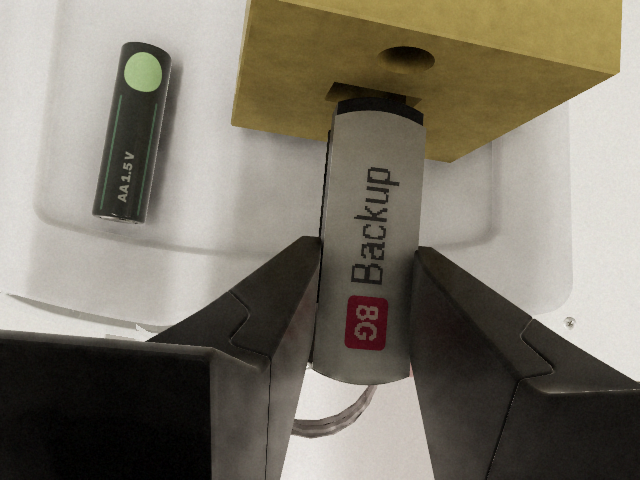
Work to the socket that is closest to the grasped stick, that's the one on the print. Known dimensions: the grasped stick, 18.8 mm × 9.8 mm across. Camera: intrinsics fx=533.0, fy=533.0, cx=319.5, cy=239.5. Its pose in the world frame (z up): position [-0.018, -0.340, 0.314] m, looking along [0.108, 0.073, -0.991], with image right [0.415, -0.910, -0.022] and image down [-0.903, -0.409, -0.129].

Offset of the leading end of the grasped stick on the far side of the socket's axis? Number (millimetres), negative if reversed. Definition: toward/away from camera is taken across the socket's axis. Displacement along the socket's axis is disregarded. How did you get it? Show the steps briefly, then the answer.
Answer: Leading end at (377, 104), socket at (371, 99)
Gap along the axis ≈ 3.2 mm
Pushed straight in, it lands at (379, 89)
Its miss has a component of 10.2 px nearer to the camera
Scale that way ≈ 1.87 px/mm
Offset = 10.2 / 1.87 = 5.5 mm
Answer: -5.5

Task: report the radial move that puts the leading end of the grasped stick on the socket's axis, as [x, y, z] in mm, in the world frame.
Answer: [-0.4, 1.1, -5.5]

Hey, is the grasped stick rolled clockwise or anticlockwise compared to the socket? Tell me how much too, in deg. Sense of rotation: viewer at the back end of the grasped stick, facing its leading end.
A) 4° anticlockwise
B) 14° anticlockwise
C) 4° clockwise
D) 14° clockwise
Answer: A

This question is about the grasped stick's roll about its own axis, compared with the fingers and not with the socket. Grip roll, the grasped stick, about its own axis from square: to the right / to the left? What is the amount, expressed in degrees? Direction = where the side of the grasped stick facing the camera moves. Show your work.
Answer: Across its leading end, its midline runs from (343, 99) to (411, 109)
Square in the fingers, that would run from (343, 101) to (412, 107)
So it's rolled about 7° to the right
Answer: right, 7°

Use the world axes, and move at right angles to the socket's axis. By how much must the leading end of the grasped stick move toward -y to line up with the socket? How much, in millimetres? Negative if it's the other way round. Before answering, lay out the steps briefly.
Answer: Move to the right ≈ -1.4 mm, along [0.32, -0.95, 0.04]
Move further from the camera ≈ 5.5 mm, along [0.01, -0.04, -1.00]
y: -1.4 × -0.95 + 5.5 × -0.04 = 1.1 mm
Answer: -1.1

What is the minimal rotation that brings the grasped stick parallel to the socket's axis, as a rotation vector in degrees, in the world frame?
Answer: [0, 0, -1]

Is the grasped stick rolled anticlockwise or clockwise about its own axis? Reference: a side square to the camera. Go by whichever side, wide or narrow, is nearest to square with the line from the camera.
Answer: clockwise

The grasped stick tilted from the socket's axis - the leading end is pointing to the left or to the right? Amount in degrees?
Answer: left, 1°

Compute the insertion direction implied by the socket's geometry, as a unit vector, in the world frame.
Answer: [0.95, 0.32, 0.00]

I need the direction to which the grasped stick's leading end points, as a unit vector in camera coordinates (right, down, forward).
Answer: [0.09, -0.99, 0.13]

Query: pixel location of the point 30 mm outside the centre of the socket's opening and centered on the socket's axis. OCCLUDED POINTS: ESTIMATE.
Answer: (358, 232)

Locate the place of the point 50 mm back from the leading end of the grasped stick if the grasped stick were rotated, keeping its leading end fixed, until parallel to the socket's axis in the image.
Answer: (355, 344)

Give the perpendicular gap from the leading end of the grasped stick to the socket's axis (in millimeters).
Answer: 5.7 mm
